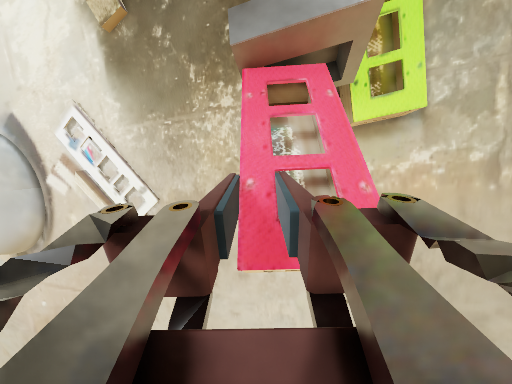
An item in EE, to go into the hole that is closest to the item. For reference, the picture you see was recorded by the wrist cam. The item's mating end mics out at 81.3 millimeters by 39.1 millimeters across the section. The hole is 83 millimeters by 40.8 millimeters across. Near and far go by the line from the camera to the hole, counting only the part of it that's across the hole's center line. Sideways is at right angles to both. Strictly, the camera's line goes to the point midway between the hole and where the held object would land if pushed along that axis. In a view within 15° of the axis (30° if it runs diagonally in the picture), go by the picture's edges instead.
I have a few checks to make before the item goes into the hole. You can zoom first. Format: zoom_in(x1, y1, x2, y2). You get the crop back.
zoom_in(120, 0, 400, 280)
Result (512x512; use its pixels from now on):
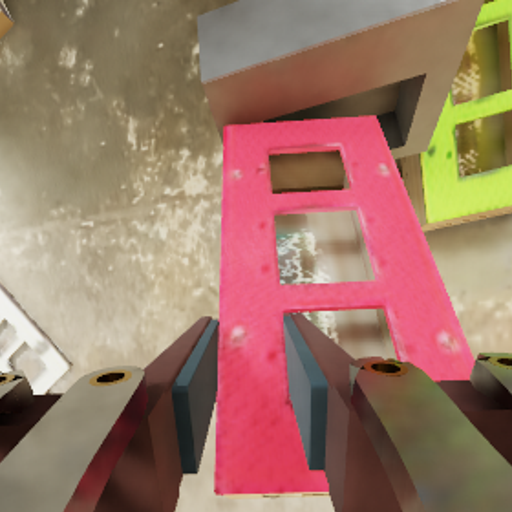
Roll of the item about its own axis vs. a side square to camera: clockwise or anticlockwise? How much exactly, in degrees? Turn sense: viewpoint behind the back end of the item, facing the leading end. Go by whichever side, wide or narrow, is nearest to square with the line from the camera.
14 deg clockwise
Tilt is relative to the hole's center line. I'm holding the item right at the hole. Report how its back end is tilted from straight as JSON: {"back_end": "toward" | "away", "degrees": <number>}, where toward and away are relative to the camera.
{"back_end": "toward", "degrees": 12}
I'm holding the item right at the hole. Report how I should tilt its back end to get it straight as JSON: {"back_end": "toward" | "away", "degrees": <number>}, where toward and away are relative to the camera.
{"back_end": "away", "degrees": 12}
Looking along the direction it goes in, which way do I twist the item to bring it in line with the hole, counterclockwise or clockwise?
Twist it 11° counterclockwise.
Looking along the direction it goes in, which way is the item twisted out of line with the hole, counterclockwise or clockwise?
It's twisted 11° clockwise out of line.
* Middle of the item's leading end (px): (296, 157)
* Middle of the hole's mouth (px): (337, 134)
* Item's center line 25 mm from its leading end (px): (300, 184)
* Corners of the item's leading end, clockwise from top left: (223, 125), (375, 115), (356, 184), (231, 192)
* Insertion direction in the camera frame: [-0.09, -0.96, 0.27]
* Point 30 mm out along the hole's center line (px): (346, 176)
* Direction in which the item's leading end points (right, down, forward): [-0.02, -0.89, 0.46]
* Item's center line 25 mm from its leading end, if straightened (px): (301, 192)
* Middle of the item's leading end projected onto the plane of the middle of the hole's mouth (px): (294, 149)
